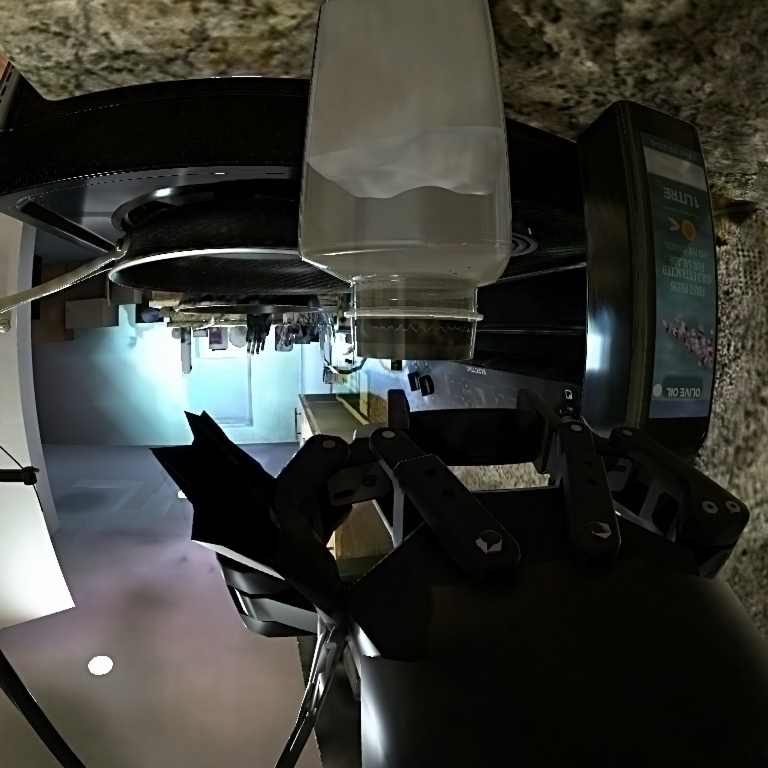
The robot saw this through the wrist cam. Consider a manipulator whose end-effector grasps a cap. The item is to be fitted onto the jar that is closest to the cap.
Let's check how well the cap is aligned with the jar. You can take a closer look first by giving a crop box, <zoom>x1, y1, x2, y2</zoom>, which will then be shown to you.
<zoom>210, 230, 630, 650</zoom>
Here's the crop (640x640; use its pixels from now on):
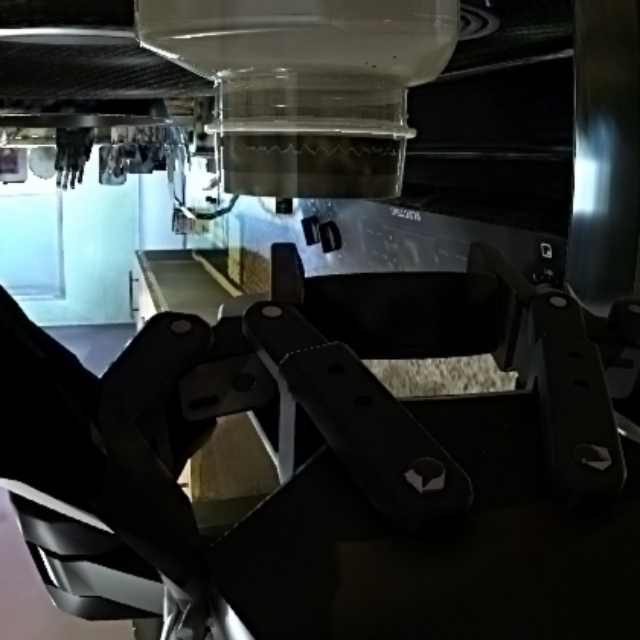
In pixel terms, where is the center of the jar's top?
[309, 192]
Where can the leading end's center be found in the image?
[394, 280]
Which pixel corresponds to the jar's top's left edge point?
[218, 189]
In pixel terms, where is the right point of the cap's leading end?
[494, 278]
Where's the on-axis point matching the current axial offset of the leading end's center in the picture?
[307, 275]
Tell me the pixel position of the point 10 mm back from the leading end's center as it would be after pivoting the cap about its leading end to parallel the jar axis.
[392, 316]
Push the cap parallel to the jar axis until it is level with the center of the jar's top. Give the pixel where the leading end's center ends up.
[398, 195]
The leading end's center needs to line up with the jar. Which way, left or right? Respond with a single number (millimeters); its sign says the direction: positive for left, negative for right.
+23.5
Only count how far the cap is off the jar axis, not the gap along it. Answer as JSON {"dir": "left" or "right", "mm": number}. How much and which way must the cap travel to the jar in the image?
{"dir": "left", "mm": 23.5}
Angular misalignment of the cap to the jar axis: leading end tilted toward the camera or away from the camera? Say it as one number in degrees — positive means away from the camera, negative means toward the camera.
+16.1
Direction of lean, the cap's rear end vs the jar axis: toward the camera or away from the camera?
toward
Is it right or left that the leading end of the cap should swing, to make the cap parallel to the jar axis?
right
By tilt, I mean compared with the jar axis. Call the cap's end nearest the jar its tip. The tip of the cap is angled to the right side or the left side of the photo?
It is angled to the left side.
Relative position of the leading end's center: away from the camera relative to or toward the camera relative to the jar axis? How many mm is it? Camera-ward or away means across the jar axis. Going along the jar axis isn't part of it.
Hard to tell from this view: probably between 4.0 mm toward and 13.0 mm away. A closer look or another angle would help.
